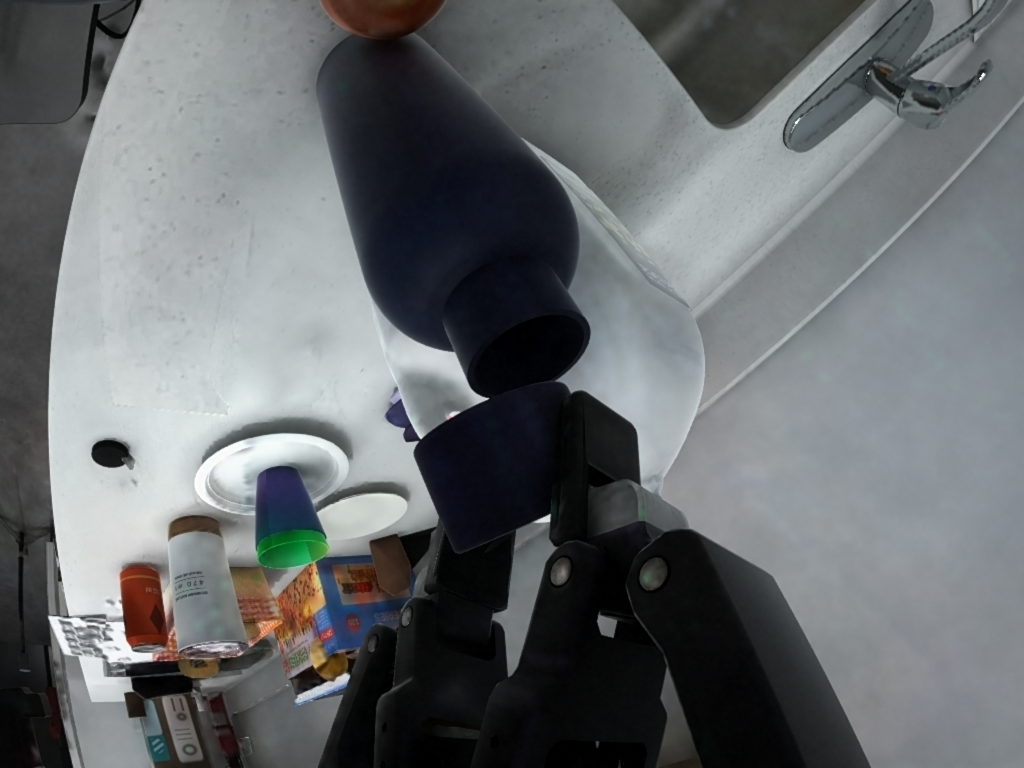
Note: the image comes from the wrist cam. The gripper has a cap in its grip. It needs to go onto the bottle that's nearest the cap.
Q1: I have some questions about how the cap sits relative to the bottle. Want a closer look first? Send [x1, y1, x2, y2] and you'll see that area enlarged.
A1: [220, 240, 660, 680]
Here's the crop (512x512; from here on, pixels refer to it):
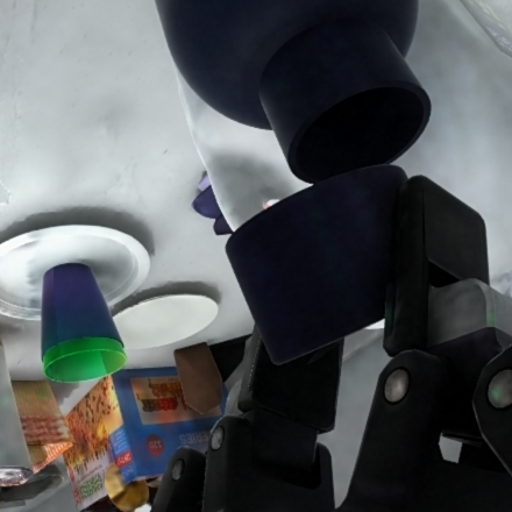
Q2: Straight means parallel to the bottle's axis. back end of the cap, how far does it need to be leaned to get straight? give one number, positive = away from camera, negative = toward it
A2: -15°
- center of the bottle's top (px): (361, 137)
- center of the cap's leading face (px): (314, 210)
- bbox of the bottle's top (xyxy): [288, 79, 430, 185]
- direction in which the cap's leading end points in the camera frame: [-0.41, -0.87, 0.27]
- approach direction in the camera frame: [-0.38, -0.77, 0.51]
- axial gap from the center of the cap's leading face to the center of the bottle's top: 13 mm
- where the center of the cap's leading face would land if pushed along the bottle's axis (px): (293, 163)
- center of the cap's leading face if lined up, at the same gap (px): (385, 181)
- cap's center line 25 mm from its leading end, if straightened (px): (360, 311)
